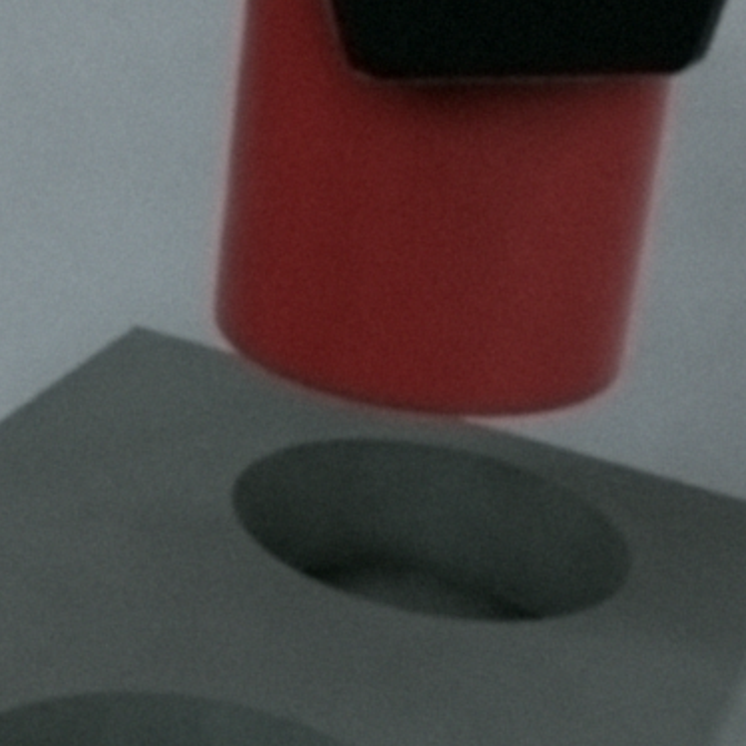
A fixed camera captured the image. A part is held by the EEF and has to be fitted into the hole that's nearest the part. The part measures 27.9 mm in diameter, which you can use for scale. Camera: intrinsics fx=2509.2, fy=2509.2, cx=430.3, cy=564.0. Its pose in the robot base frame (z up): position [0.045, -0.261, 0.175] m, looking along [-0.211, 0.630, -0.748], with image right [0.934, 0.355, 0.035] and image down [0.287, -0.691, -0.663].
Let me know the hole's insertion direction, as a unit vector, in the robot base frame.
[0.00, -0.41, -0.91]
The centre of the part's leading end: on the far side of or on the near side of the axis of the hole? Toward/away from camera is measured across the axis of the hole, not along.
near side
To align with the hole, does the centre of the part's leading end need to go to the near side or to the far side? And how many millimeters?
far side, 3.7 mm
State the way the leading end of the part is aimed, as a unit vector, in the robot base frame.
[0.05, -0.41, -0.91]
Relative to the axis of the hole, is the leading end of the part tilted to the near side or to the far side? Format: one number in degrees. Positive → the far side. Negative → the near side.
-1
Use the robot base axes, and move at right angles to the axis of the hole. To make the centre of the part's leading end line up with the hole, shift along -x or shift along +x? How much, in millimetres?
+x, 2.4 mm
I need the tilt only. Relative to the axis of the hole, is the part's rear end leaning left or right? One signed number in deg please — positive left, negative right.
+3
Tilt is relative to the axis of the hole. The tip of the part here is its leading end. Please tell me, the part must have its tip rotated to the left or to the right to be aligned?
To the left.
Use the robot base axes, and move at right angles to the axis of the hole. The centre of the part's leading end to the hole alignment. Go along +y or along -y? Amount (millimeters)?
+y, 4.0 mm
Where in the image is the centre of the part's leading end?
[418, 342]
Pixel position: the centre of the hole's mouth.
[433, 524]
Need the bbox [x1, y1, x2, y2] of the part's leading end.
[212, 272, 622, 422]
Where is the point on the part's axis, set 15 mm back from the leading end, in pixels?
[448, 126]
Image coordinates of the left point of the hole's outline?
[233, 485]
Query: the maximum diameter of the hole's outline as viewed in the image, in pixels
407 px
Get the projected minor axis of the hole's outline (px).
168 px
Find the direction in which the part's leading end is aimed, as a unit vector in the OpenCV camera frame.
[-0.13, 0.90, 0.42]
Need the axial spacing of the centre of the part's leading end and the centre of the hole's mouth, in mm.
14.7 mm
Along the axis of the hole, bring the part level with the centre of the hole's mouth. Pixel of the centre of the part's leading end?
[381, 536]
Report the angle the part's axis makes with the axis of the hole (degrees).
3°
